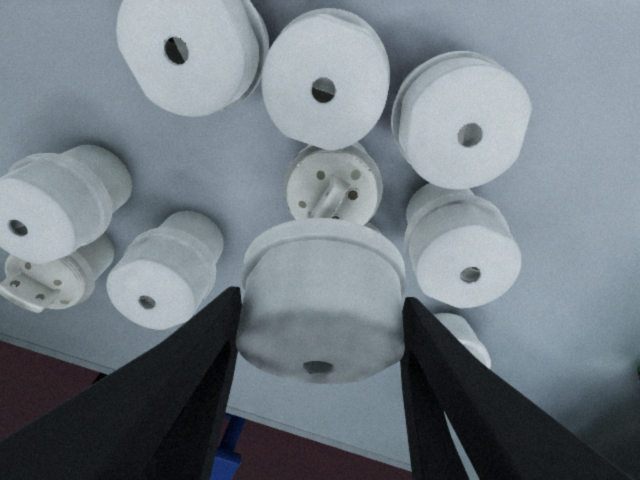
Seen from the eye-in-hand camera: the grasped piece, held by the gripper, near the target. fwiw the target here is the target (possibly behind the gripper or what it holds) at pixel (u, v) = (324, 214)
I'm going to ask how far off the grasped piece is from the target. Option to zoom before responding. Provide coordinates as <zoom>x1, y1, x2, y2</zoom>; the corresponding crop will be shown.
<zoom>210, 140, 470, 400</zoom>
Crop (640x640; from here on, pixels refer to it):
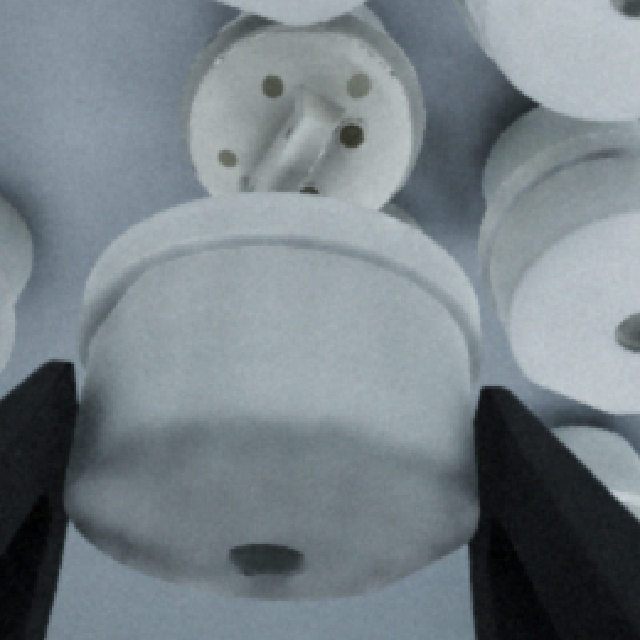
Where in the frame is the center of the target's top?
(281, 183)
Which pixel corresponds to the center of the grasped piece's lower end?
(279, 327)
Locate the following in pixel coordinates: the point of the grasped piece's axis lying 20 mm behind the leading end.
(271, 467)
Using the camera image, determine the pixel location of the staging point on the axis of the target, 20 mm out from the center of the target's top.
(273, 240)
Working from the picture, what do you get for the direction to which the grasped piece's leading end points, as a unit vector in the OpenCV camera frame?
[0.05, -0.75, 0.66]
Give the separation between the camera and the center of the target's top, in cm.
16.0 cm
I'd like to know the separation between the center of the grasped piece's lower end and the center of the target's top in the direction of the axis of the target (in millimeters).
45.3
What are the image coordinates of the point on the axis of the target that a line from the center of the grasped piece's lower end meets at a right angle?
(259, 337)
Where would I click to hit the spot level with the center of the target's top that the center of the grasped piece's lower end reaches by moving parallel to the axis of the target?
(297, 173)
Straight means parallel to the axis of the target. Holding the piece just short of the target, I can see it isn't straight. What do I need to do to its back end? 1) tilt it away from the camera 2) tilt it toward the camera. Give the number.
2
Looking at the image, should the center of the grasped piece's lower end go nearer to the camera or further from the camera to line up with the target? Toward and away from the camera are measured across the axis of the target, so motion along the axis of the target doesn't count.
Further
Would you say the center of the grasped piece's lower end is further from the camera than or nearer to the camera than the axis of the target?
Nearer
